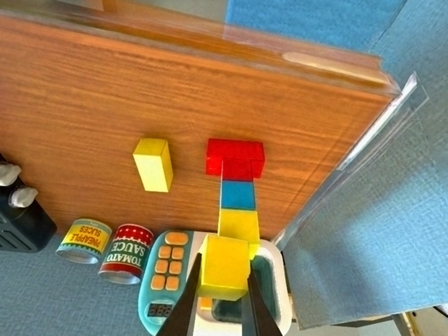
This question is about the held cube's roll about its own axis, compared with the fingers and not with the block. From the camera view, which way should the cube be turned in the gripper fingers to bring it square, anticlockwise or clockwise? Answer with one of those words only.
anticlockwise
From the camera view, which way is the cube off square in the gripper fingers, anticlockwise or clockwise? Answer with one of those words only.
clockwise
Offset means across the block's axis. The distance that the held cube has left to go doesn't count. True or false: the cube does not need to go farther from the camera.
False
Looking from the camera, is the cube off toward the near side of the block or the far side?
Near side
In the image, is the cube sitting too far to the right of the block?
No
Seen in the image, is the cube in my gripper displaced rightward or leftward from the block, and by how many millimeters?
Leftward, 11 mm
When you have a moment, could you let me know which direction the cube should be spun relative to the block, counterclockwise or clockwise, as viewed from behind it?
Counterclockwise
